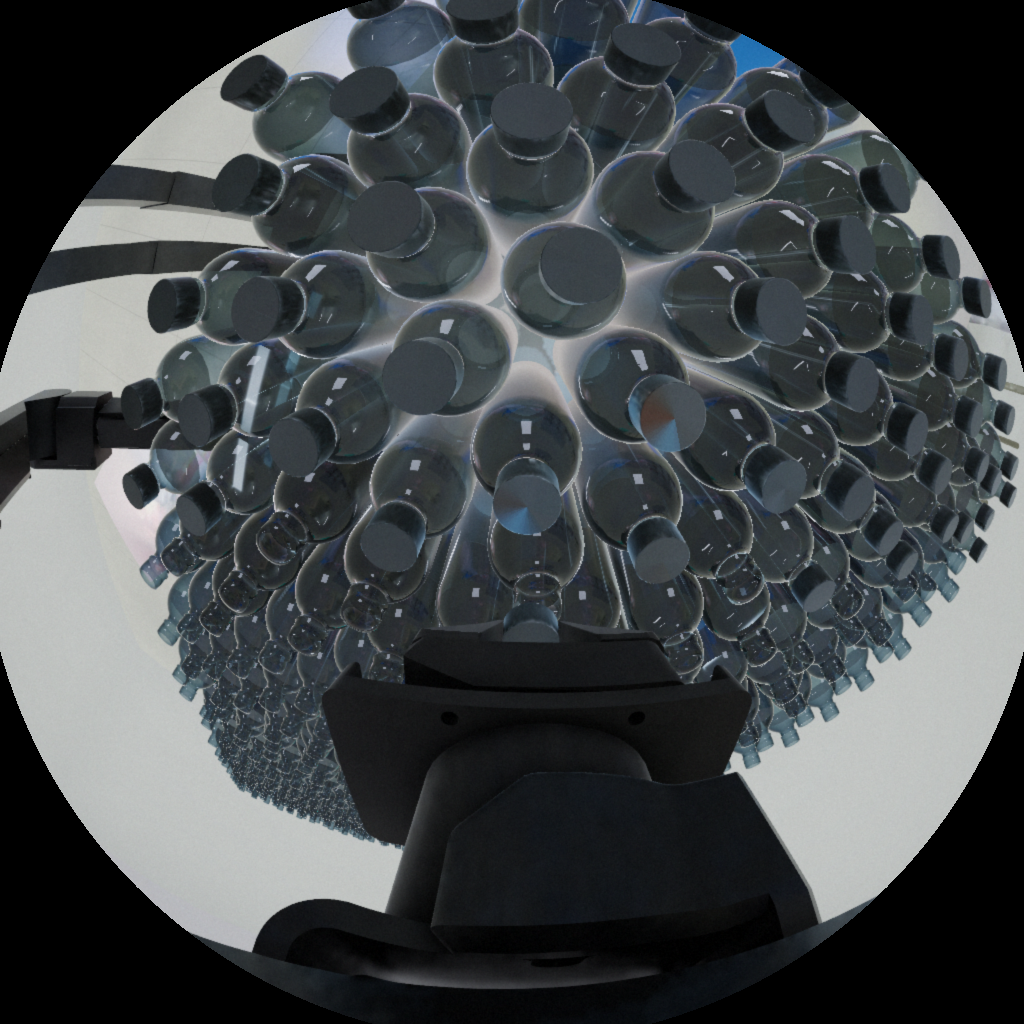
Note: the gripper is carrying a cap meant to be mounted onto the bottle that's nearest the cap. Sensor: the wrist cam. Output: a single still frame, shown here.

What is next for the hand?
Tilt the cap's rear end 14° to the far side, pivoting on its leading end. Shift the cap 3.9 mm right and 4.0 mm to the near side. Then slide it straight on.
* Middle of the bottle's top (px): (537, 613)
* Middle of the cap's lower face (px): (530, 625)
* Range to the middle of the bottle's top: 19.0 cm
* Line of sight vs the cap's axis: 35°
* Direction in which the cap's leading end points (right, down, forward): [0.03, -0.29, 0.96]
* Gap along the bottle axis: 4.9 mm
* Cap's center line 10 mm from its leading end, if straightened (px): (530, 640)
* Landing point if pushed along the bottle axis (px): (530, 618)
